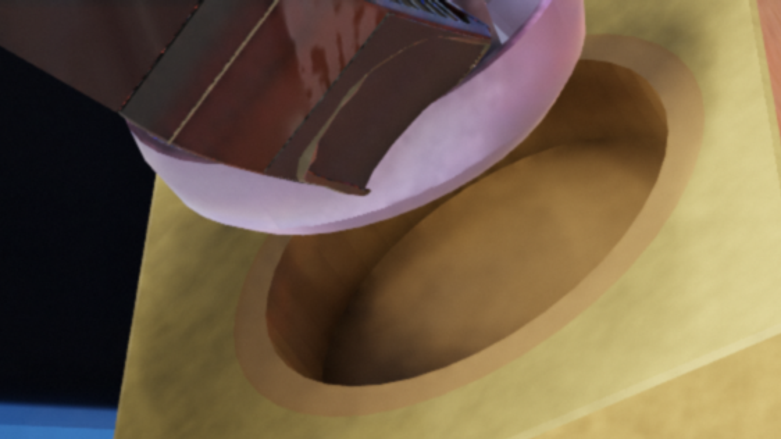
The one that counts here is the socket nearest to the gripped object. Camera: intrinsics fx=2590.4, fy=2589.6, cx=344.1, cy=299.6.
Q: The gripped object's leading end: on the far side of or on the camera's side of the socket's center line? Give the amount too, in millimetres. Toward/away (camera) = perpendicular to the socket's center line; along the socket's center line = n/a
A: 0.5 mm to the far side
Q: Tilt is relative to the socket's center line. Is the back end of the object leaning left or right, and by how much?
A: Right, 10°
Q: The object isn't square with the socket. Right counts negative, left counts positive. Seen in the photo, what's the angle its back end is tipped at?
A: -10°
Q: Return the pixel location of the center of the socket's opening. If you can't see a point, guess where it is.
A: (460, 216)
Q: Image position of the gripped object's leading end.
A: (383, 112)
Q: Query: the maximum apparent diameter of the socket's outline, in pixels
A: 460
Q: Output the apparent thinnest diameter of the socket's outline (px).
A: 235
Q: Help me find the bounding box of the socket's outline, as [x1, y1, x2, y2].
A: [265, 59, 666, 385]
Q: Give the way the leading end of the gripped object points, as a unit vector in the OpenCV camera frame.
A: [0.36, 0.76, 0.54]
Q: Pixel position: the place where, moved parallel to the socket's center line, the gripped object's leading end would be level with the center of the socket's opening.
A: (456, 217)
